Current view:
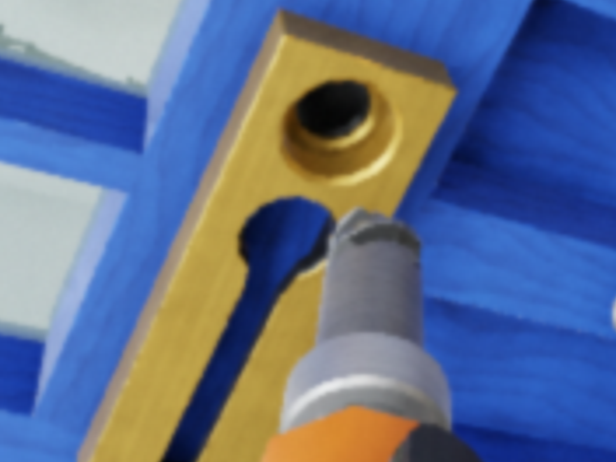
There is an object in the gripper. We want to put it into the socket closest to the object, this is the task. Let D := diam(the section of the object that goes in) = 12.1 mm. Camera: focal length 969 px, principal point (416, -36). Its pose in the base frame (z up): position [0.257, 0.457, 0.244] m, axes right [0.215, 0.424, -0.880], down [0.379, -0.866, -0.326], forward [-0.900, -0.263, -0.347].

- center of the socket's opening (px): (340, 132)
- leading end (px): (376, 217)
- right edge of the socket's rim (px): (395, 115)
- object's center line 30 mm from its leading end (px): (368, 386)
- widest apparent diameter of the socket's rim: 113 px
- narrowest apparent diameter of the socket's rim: 95 px
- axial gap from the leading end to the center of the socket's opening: 25 mm
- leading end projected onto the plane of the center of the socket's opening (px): (347, 119)

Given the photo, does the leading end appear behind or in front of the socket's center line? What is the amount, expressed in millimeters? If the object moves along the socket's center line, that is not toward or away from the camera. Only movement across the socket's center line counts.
in front, 2 mm

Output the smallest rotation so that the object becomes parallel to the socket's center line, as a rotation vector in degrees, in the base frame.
[0, 12, 3]

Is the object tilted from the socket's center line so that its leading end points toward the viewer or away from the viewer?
away

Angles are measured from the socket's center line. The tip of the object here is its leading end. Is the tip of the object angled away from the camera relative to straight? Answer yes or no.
yes

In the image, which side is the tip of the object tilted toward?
Right

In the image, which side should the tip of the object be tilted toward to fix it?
Left

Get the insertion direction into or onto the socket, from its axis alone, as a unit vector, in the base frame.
[-1.00, 0.00, 0.00]

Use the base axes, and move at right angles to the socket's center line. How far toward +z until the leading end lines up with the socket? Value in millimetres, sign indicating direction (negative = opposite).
0

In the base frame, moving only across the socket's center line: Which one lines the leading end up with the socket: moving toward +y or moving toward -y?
-y
